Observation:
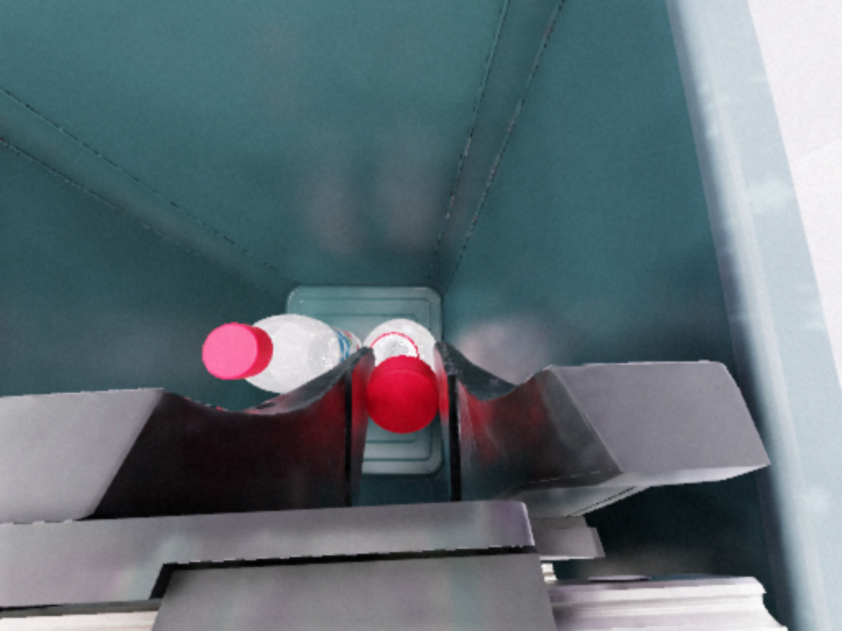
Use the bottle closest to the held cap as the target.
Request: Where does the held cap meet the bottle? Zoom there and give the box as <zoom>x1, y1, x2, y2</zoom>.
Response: <zoom>290, 300, 460, 470</zoom>
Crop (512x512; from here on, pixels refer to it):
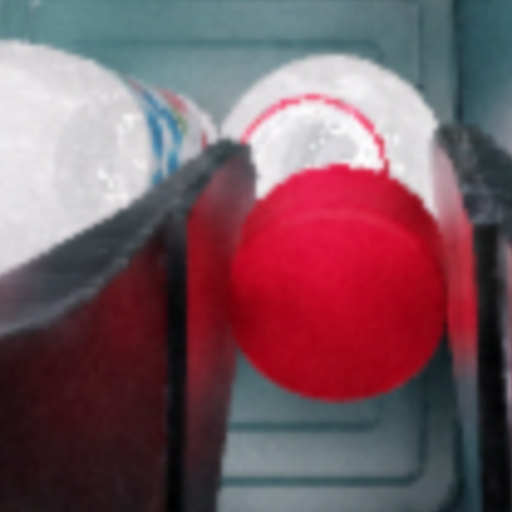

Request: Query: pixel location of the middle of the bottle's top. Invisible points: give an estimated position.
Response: (304, 173)

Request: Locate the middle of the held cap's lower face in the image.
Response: (342, 259)

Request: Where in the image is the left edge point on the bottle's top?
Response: (237, 173)

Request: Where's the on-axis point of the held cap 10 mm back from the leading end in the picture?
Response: (337, 296)

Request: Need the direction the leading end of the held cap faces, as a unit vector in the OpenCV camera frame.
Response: [0.00, -0.28, 0.96]

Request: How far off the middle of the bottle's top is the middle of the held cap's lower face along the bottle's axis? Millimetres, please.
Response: Unclear when looking along the axis: about 14 to 31 mm. A side view would settle it.

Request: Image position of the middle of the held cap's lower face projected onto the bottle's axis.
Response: (287, 173)

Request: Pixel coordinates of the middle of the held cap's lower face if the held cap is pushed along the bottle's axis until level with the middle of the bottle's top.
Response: (350, 245)

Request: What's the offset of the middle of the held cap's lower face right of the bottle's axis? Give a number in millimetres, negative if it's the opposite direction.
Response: 8.6

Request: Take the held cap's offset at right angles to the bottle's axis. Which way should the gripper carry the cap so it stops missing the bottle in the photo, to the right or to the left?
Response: It should carry it to the left.

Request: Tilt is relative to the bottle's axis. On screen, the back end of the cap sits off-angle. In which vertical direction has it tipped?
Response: Down

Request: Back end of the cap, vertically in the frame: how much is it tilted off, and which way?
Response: 25°, down

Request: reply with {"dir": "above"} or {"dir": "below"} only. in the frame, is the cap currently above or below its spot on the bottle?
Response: {"dir": "below"}

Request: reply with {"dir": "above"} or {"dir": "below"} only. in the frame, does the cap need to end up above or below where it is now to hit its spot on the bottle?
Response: {"dir": "above"}
